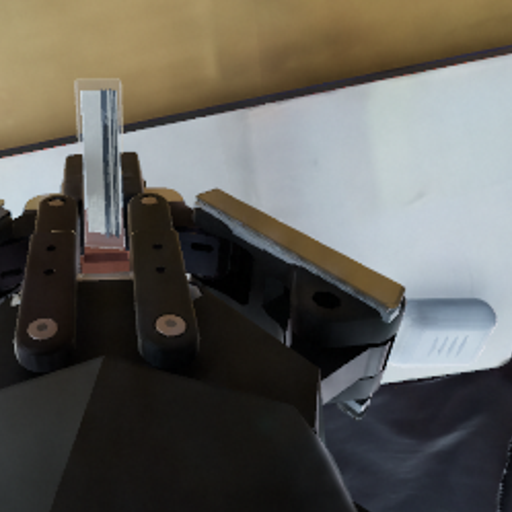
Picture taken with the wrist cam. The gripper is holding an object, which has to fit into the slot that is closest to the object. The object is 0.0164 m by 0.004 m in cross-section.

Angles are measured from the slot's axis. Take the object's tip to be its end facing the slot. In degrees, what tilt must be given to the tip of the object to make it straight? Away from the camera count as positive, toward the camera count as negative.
+7°
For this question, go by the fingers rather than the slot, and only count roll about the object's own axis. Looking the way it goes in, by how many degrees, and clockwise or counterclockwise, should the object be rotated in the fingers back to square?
It should be rotated 12° counterclockwise back to square.
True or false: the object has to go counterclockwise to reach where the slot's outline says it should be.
True.
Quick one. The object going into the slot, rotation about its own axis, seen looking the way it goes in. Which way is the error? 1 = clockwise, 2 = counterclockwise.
1
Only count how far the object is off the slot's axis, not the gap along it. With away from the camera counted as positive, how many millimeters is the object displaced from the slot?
2.1 mm
